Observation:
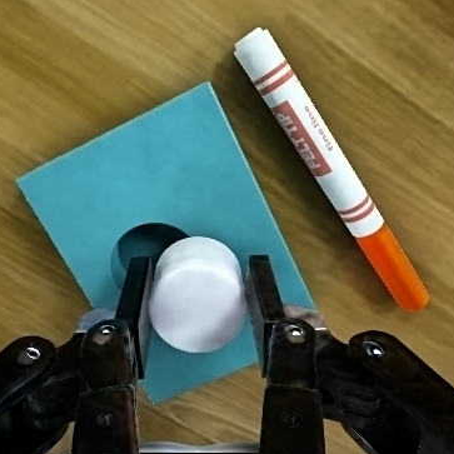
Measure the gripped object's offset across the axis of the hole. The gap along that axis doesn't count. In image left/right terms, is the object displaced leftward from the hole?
No
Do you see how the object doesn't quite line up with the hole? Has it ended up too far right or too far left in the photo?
It's ended up too far right.
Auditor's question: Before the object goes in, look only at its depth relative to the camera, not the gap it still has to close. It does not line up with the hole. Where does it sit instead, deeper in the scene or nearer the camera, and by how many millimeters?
Deeper in the scene, 2 mm
